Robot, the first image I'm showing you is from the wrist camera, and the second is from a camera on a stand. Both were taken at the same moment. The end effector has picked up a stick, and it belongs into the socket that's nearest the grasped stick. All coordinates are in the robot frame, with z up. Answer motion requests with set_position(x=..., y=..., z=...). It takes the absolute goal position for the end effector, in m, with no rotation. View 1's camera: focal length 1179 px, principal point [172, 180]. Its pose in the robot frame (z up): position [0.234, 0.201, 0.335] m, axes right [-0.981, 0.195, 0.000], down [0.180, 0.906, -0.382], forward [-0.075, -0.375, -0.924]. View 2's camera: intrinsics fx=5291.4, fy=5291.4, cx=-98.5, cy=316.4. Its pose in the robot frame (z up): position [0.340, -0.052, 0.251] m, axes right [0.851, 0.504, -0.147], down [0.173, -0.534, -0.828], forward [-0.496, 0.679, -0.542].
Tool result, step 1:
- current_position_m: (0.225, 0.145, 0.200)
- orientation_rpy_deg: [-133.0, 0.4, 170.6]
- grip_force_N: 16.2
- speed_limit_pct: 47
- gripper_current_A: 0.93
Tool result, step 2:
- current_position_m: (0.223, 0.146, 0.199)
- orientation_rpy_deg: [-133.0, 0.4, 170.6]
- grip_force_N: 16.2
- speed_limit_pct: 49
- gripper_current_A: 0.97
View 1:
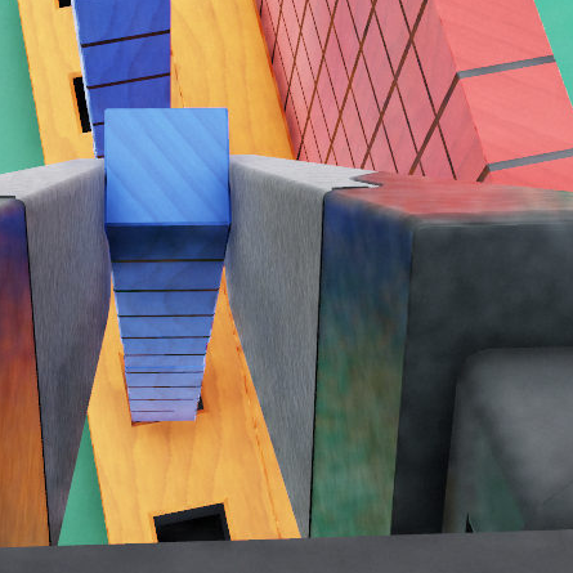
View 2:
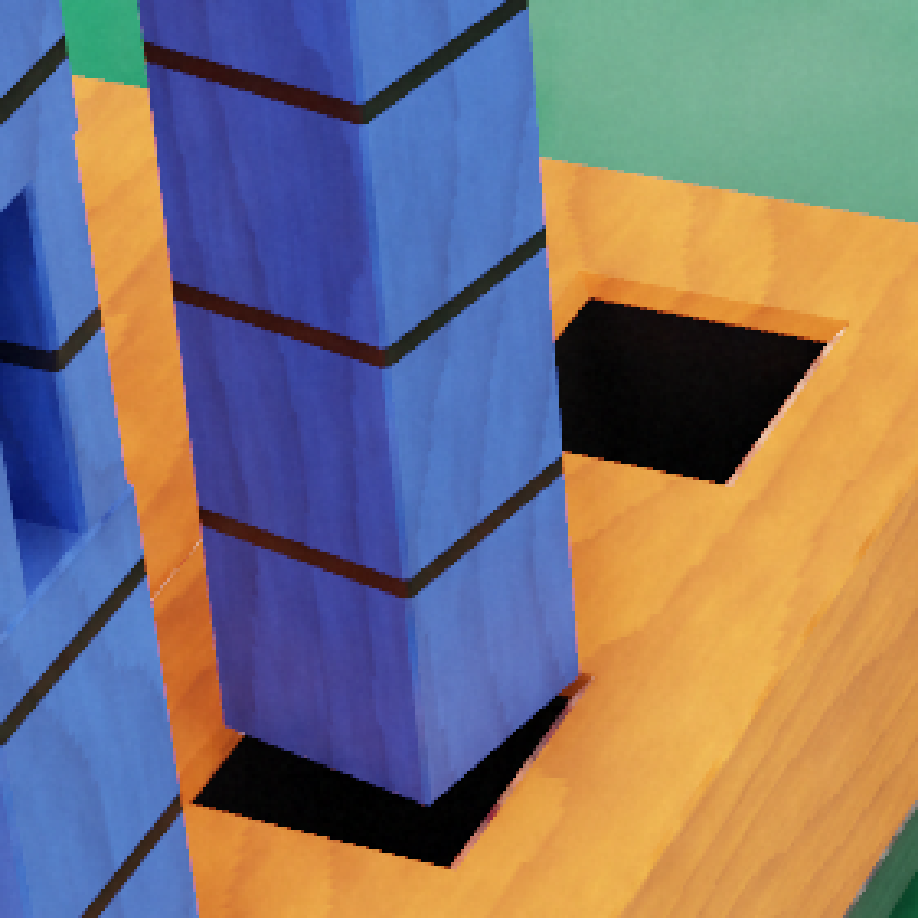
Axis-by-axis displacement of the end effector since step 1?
(-0.002, 0.001, -0.001)

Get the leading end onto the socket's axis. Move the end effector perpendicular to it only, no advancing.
set_position(x=0.223, y=0.144, z=0.199)
